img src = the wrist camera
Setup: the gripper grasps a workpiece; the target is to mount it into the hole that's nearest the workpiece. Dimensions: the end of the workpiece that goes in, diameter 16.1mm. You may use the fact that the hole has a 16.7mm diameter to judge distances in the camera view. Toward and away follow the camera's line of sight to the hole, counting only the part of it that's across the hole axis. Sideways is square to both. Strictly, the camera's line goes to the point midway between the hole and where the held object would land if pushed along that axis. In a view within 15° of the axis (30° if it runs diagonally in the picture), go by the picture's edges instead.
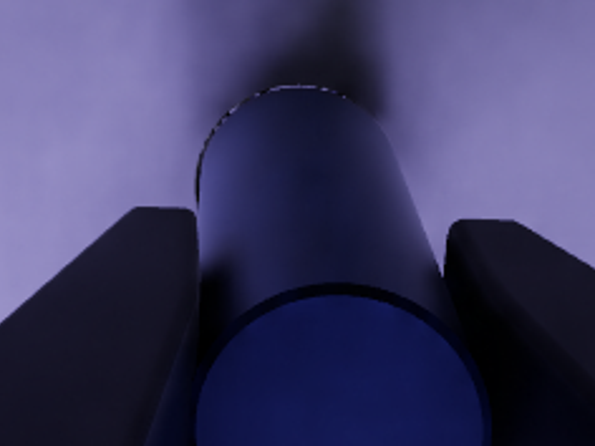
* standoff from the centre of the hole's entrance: 4.8 mm

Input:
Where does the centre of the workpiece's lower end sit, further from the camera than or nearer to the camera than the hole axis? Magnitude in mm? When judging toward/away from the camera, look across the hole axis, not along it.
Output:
nearer, 1.5 mm

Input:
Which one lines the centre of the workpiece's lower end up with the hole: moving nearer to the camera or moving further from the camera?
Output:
further
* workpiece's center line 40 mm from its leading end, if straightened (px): [411, 362]
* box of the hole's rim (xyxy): [196, 87, 394, 278]
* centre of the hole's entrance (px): [295, 183]
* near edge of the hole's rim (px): [244, 100]
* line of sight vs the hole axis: 18 deg
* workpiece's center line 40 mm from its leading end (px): [329, 365]
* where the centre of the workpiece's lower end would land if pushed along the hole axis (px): [289, 166]
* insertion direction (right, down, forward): [-0.05, -0.15, 0.99]

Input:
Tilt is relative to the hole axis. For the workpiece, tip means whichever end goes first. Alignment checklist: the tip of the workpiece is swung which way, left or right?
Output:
right

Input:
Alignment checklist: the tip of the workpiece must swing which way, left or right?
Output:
left
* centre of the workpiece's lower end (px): [299, 181]
